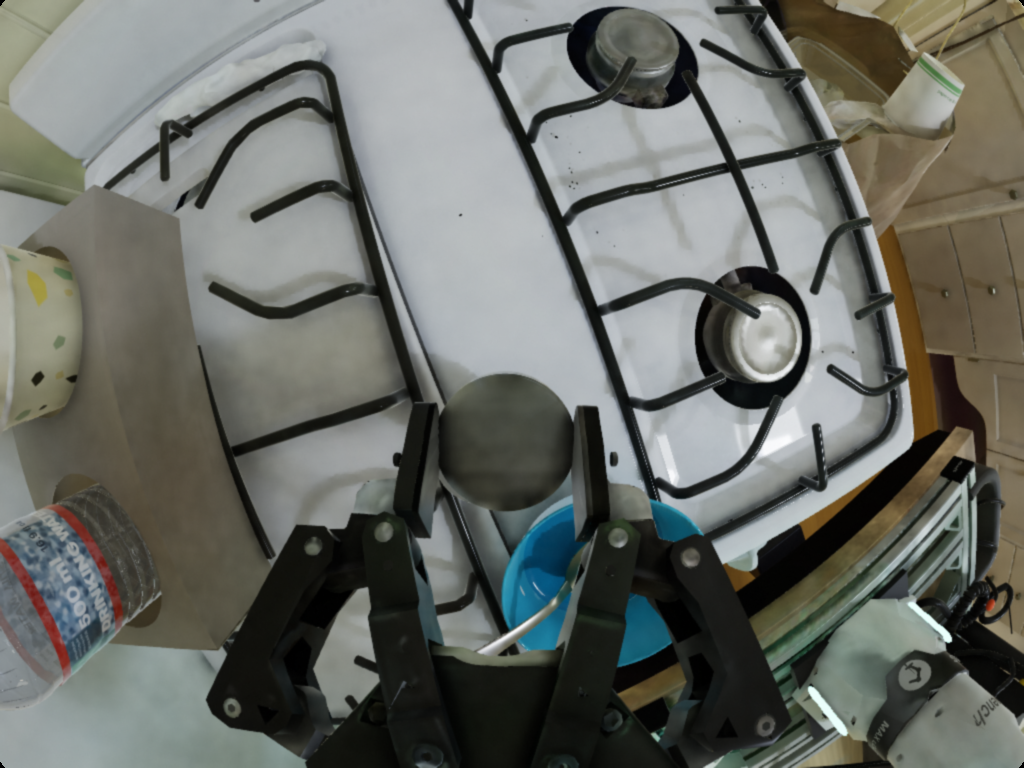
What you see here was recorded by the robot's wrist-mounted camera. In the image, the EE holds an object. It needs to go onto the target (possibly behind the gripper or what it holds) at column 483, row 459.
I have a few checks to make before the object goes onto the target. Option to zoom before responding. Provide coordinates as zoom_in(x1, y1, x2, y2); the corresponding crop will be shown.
zoom_in(370, 300, 680, 610)
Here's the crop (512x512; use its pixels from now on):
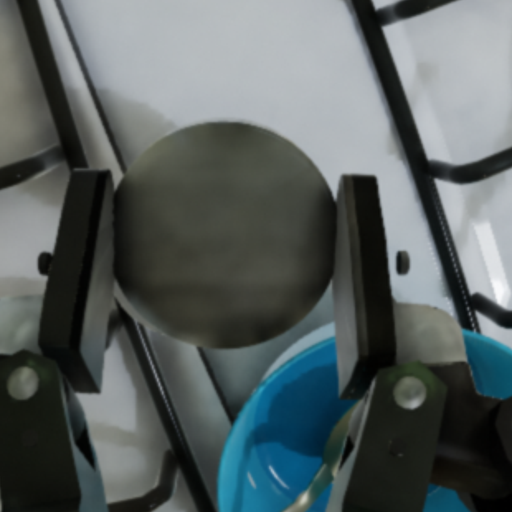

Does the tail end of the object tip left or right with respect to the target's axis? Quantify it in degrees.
0°

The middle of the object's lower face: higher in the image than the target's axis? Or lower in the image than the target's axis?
Higher

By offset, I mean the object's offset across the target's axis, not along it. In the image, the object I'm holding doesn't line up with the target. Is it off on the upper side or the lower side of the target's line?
upper

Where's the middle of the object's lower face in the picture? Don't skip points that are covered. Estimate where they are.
[223, 225]

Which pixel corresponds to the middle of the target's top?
[187, 262]

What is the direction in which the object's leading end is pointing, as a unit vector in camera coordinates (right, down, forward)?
[-0.01, -0.09, 1.00]

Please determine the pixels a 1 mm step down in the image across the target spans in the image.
4.2

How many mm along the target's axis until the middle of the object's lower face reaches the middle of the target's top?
14.3 mm

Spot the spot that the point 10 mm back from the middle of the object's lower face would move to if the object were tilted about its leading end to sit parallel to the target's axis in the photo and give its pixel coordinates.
[223, 236]

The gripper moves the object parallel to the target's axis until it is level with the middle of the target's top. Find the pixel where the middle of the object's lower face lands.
[223, 211]
